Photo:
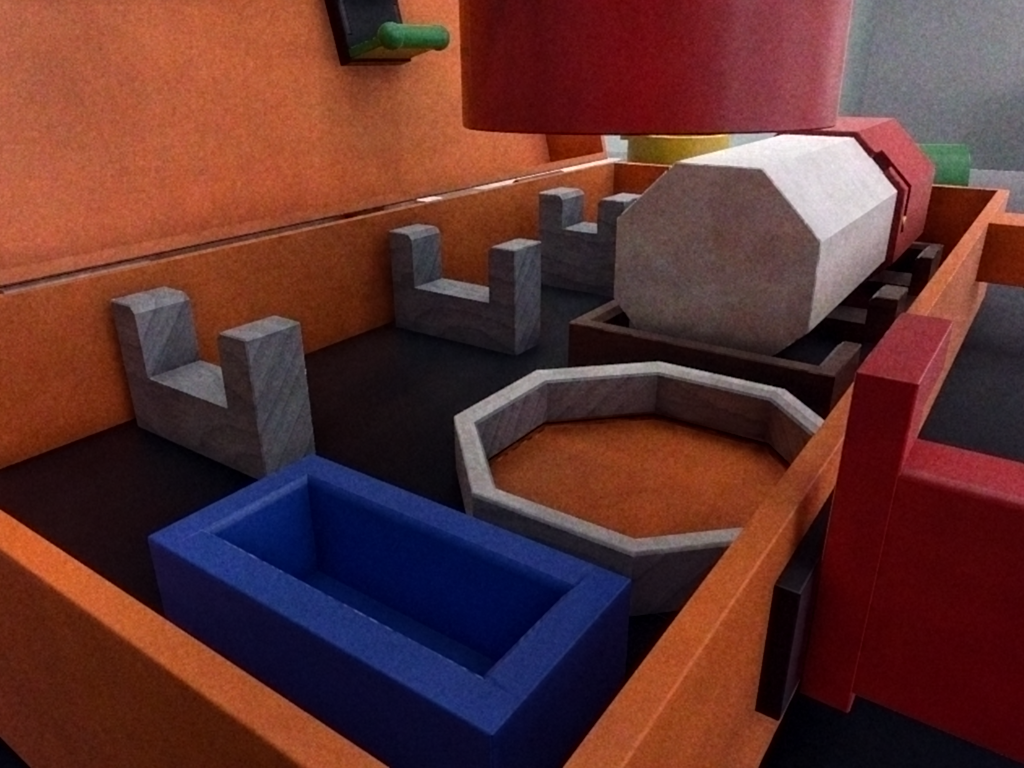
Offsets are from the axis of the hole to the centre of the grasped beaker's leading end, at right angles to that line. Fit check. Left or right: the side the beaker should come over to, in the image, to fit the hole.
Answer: Right
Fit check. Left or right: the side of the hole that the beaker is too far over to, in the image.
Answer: Left
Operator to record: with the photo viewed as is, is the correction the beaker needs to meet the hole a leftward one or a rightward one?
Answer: Rightward
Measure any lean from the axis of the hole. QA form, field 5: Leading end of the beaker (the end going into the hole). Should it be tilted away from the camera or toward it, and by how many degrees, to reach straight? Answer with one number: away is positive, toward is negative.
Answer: 1.7°
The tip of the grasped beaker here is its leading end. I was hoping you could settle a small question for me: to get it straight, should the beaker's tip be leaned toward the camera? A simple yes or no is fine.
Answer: No
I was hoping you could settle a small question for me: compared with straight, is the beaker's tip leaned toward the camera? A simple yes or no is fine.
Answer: Yes
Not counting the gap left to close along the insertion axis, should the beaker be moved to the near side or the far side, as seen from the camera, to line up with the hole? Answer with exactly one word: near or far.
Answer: near
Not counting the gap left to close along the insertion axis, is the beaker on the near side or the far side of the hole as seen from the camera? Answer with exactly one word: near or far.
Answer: far
